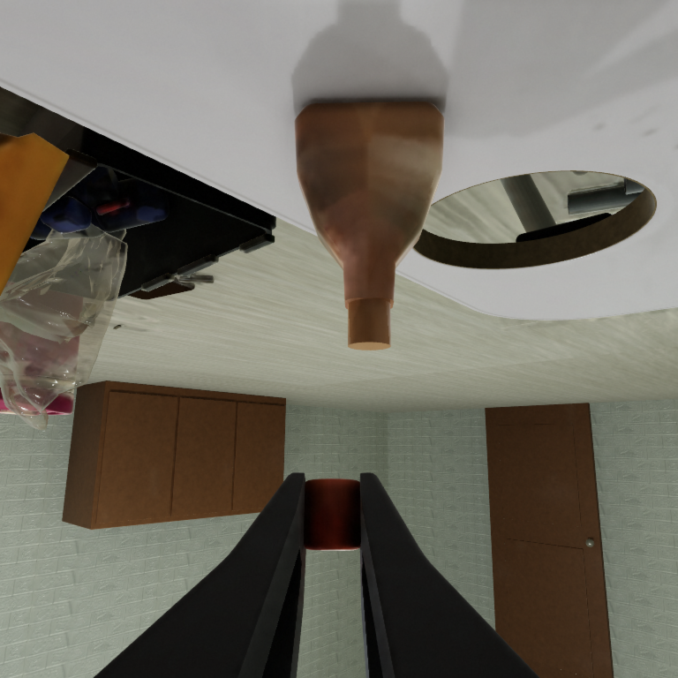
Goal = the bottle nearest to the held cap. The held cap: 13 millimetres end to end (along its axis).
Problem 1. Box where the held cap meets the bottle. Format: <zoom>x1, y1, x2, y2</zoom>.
<zoom>170, 310, 480, 620</zoom>
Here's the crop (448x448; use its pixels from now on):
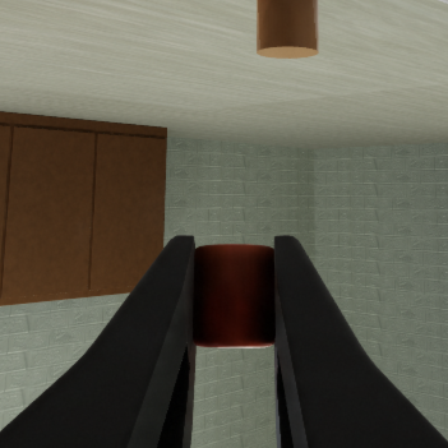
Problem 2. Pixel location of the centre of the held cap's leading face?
(234, 247)
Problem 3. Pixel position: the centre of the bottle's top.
(287, 52)
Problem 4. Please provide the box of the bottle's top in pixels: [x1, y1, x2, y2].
[256, 46, 318, 58]
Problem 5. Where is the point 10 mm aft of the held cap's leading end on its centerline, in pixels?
(234, 320)
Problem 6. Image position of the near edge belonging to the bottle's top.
(288, 46)
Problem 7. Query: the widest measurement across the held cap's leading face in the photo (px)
87 px
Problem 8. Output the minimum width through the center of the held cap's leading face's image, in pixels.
8 px
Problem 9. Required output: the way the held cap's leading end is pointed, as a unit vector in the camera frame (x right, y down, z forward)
[0.00, -0.94, 0.35]
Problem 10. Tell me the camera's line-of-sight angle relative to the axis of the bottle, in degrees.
79 degrees
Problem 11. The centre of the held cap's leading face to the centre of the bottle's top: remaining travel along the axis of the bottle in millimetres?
28.3 mm
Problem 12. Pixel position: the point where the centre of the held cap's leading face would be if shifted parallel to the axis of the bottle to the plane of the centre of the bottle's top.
(237, 56)
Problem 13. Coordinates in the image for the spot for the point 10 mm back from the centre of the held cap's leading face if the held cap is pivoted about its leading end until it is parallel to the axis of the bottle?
(233, 319)
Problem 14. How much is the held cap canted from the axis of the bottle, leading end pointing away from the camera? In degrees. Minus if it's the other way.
9
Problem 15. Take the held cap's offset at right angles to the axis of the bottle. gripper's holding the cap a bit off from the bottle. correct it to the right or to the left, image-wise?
to the right
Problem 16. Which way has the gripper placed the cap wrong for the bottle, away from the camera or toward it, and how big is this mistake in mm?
Away from the camera, 2.8 mm.
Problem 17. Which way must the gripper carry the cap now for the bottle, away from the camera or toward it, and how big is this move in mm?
Toward the camera, 2.8 mm.
